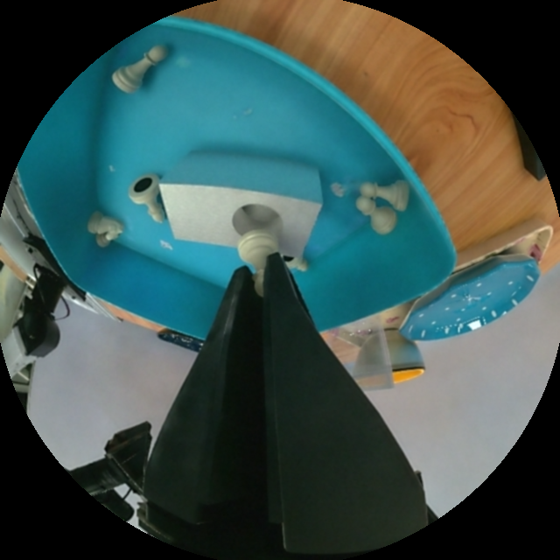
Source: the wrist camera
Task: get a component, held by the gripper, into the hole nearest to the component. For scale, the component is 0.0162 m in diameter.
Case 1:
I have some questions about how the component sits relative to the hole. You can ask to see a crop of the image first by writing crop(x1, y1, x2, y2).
crop(190, 190, 300, 300)
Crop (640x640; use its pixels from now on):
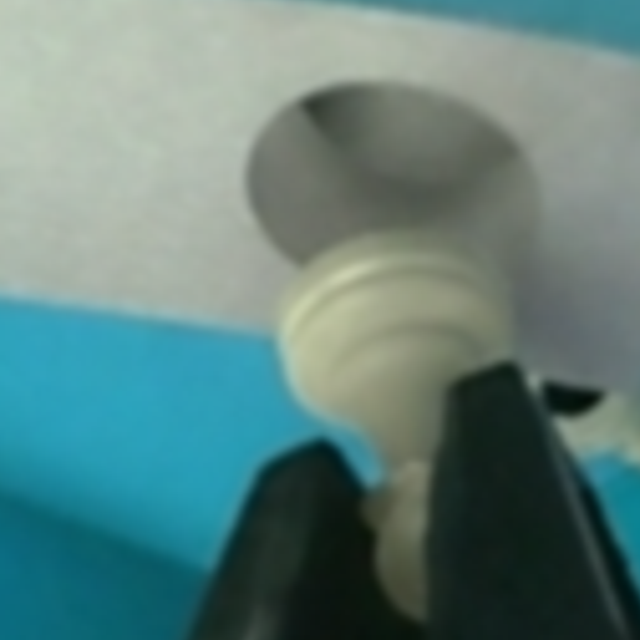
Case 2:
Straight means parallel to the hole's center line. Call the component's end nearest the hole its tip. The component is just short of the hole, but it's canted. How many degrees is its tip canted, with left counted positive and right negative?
+18°
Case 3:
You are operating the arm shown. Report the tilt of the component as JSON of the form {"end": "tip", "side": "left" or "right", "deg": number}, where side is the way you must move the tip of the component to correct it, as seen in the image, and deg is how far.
{"end": "tip", "side": "right", "deg": 18}
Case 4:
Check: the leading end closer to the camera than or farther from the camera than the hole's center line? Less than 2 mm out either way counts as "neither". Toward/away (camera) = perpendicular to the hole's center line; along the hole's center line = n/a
farther
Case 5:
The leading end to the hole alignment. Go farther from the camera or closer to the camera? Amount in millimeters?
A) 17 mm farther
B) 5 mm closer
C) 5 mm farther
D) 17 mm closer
B
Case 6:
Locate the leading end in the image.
(391, 309)
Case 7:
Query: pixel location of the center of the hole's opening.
(391, 201)
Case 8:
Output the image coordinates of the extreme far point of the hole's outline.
(370, 299)
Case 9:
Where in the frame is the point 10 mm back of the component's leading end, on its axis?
(415, 421)
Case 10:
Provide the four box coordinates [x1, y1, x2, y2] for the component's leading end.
[276, 226, 504, 382]
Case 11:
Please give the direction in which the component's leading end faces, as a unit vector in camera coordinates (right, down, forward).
[-0.22, -0.84, 0.50]
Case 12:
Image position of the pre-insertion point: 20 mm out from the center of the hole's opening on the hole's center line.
(338, 426)
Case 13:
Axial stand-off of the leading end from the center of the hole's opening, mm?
6 mm
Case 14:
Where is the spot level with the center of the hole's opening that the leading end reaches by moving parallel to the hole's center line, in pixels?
(403, 254)
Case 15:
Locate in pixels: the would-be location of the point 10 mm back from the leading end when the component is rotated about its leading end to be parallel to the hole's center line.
(368, 421)
